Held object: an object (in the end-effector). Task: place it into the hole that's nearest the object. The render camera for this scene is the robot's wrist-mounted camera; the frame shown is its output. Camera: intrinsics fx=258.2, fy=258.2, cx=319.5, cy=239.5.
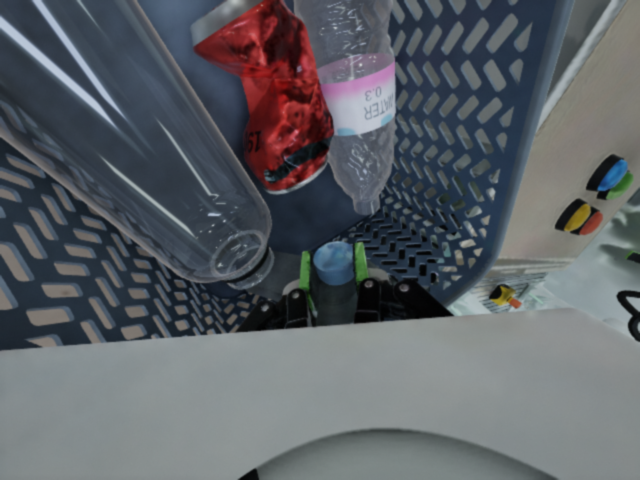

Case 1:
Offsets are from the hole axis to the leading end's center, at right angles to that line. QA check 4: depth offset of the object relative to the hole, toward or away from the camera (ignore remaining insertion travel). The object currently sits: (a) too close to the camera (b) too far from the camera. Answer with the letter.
b
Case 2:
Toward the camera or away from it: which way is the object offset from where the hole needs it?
Away
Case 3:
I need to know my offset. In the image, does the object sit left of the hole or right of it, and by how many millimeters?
Right of it, 4.5 mm
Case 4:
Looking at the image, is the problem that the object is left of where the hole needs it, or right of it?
It's right of it.
